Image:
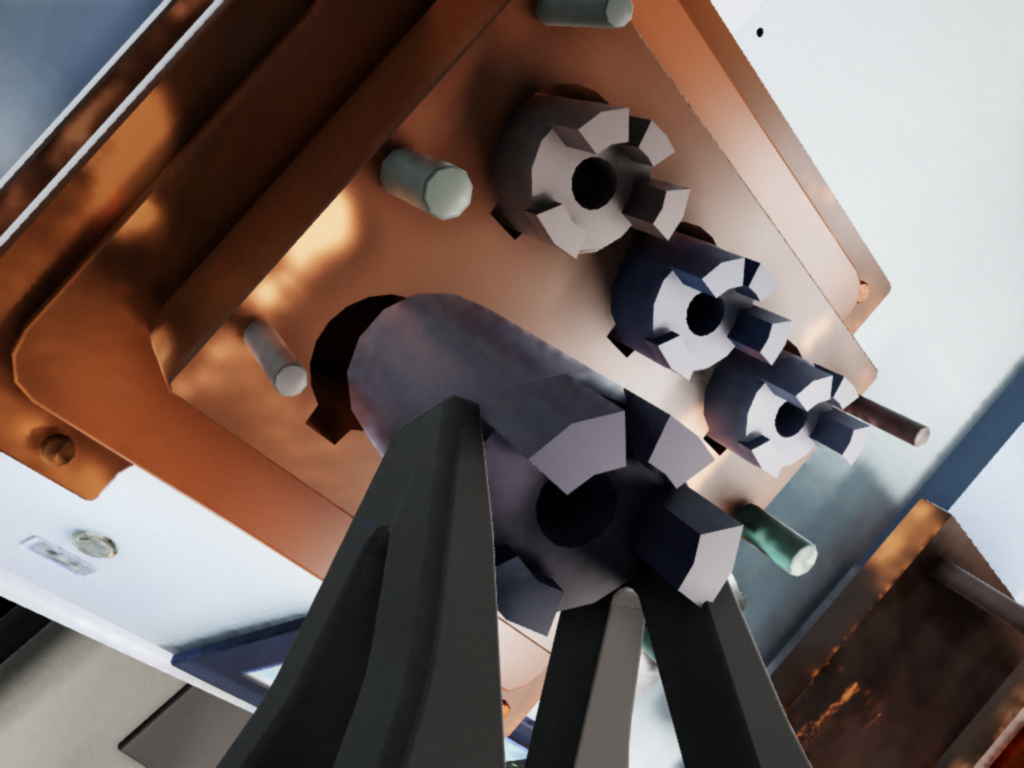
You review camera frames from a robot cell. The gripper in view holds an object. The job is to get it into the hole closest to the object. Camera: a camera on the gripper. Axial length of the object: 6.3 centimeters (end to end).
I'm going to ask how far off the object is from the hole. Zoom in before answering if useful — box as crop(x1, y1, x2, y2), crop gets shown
crop(240, 30, 870, 660)
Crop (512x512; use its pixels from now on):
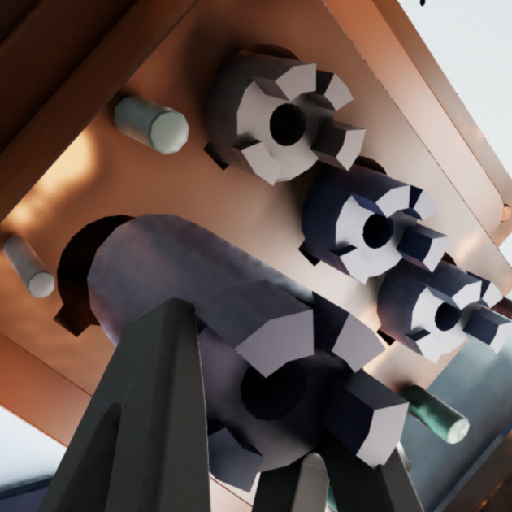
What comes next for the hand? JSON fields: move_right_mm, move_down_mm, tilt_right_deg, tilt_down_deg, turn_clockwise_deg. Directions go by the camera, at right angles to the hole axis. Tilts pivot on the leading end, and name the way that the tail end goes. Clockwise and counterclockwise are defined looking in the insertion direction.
{"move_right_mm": 2.3, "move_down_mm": 13.5, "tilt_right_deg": 4, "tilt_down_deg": 4, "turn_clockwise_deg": 0}
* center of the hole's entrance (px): (109, 278)
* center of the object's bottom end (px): (158, 283)
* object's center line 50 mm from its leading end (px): (265, 380)
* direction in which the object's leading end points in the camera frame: [-0.37, -0.28, 0.89]
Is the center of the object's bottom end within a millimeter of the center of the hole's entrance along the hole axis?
no
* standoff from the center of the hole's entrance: 40.3 mm
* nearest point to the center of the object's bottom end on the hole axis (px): (170, 342)
